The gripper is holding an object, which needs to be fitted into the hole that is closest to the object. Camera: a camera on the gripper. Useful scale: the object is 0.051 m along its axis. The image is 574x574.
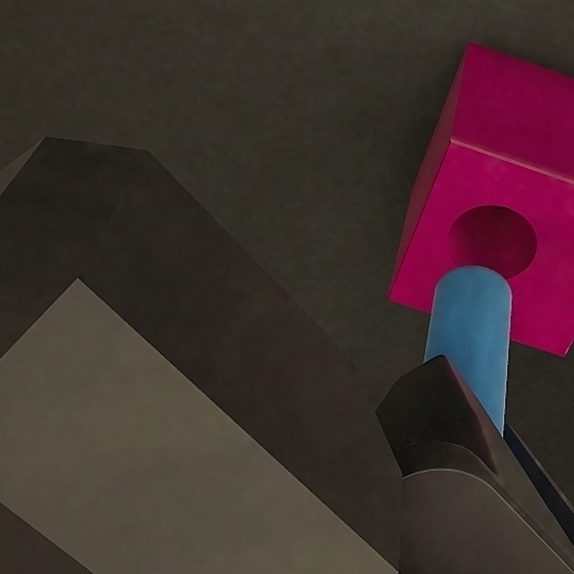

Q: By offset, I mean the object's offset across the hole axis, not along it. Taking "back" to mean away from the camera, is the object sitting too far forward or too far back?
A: too far forward
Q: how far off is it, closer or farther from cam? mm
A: closer, 3 mm
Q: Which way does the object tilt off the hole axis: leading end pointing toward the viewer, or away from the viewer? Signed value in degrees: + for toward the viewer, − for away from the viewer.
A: 1
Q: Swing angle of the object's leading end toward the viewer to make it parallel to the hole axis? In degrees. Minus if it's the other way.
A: -1
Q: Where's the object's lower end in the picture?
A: (473, 294)
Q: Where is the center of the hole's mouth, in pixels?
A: (491, 244)
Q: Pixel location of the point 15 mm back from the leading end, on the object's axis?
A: (468, 342)
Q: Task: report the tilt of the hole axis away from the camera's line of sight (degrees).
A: 35
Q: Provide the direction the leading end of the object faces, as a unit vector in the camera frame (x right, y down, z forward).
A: [0.10, -0.58, 0.81]
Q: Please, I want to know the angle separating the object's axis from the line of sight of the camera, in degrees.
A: 39
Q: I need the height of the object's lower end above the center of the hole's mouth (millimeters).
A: 22
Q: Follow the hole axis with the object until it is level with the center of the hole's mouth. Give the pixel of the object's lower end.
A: (480, 233)
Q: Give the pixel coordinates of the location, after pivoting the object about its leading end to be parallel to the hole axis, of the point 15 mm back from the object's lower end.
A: (467, 341)
